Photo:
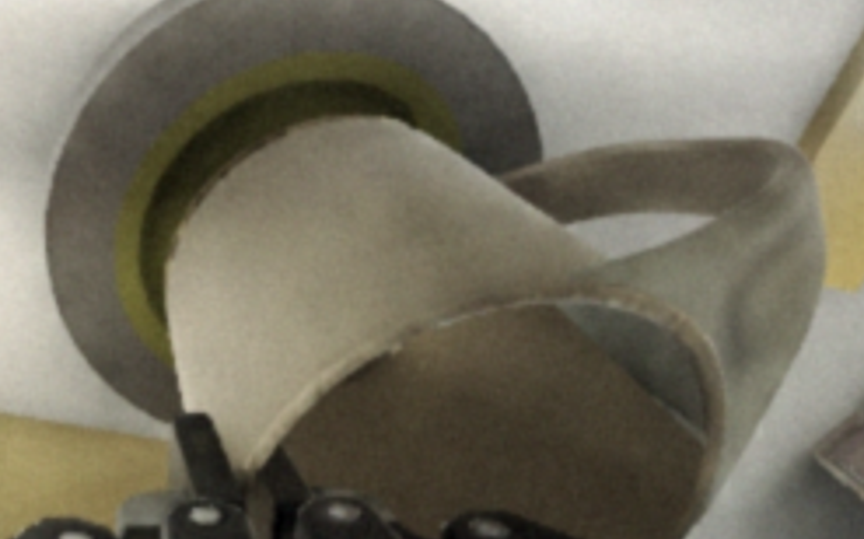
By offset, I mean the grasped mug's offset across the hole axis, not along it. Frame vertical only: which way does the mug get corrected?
Toward the top

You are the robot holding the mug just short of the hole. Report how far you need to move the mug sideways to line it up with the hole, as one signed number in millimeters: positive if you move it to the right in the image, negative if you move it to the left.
-4.3 mm
